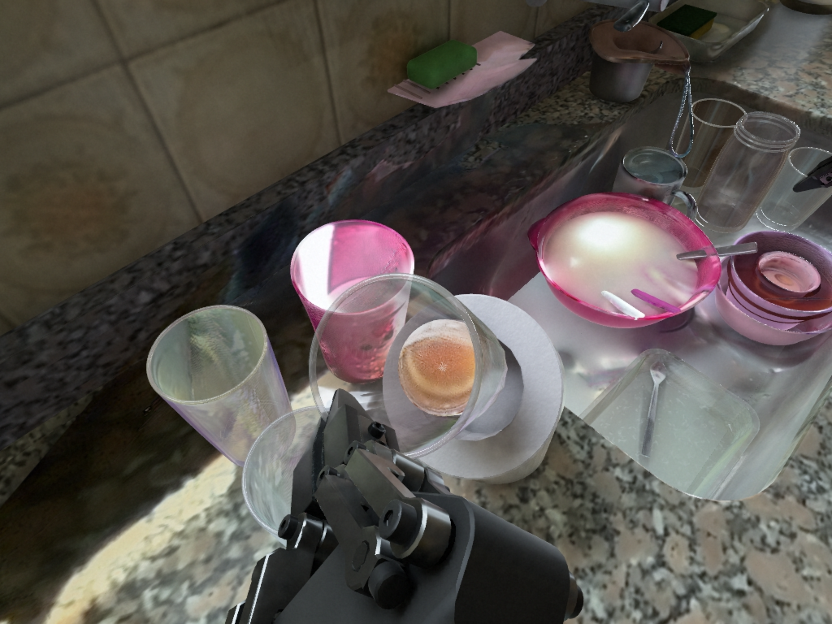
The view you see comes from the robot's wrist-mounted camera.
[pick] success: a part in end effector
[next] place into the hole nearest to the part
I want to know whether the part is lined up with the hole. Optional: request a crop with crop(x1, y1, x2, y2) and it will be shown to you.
crop(360, 270, 590, 500)
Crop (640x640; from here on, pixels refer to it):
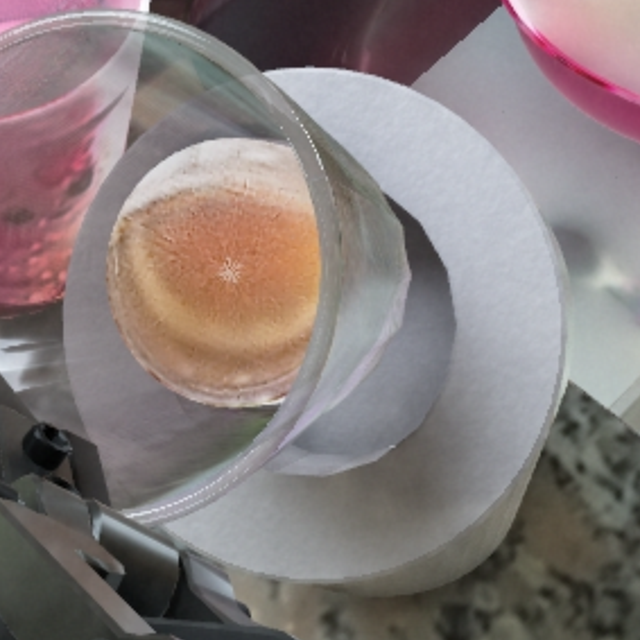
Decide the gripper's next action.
Swing the part's rear end 2° to the right, pivoting on its leading end. Shift the part 1.6 mm to the right and 8.6 mm toward the bottom of the picture. Then push it straight in.
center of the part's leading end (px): x=277, y=273
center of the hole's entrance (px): x=300, y=319
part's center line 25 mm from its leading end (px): x=238, y=271
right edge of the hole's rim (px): x=456, y=320
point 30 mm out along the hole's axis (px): x=264, y=321
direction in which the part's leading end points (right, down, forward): [0.34, 0.11, 0.93]
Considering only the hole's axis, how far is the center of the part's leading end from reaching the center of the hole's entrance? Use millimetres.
Can't tell exactly when looking along the axis: probably 0 to 28 mm. A side view would settle it.
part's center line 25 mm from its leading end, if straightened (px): x=244, y=269
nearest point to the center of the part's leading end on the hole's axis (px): x=286, y=320
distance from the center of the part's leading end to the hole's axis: 8.7 mm
